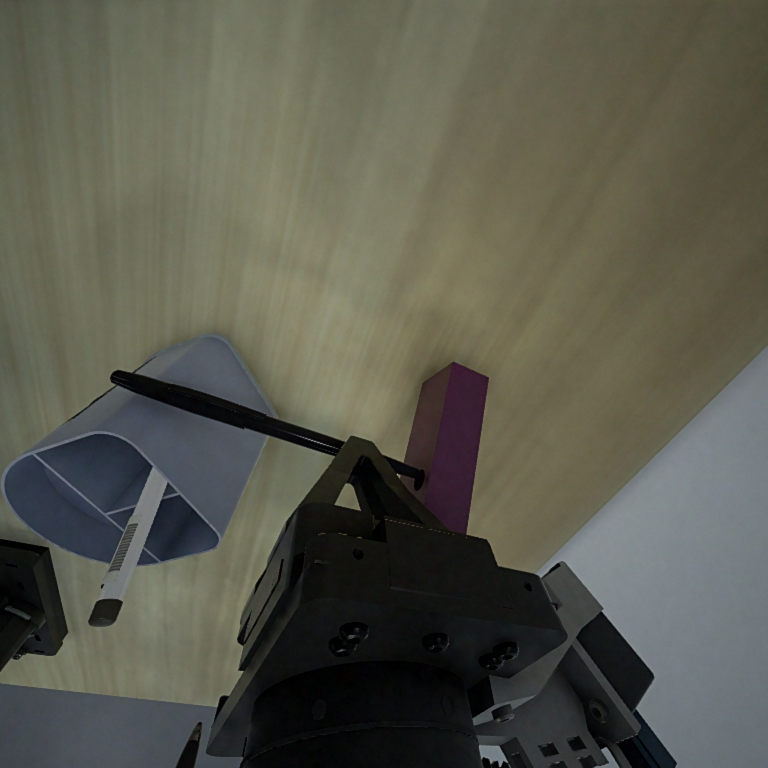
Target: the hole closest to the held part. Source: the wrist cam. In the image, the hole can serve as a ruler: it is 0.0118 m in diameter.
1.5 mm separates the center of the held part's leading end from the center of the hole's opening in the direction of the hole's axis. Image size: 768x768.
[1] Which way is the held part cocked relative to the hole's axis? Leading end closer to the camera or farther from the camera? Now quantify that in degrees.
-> 0°

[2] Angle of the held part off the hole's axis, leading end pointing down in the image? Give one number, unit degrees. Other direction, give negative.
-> -1

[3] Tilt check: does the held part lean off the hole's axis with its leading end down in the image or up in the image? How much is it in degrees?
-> up, 1°

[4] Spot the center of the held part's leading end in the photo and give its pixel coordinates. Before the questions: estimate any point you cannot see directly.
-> (419, 474)

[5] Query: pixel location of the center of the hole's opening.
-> (419, 480)

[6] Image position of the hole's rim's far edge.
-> (415, 478)

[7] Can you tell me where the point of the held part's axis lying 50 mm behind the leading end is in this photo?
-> (332, 446)

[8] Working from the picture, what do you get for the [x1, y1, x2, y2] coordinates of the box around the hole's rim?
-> [414, 469, 424, 490]

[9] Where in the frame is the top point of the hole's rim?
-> (422, 469)

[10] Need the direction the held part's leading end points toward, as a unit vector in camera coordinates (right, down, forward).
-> [0.91, 0.35, 0.23]

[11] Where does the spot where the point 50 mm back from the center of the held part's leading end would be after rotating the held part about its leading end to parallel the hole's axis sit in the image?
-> (332, 444)

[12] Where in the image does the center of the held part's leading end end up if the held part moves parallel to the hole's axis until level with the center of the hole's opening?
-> (421, 475)

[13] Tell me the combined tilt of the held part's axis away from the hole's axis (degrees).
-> 1°
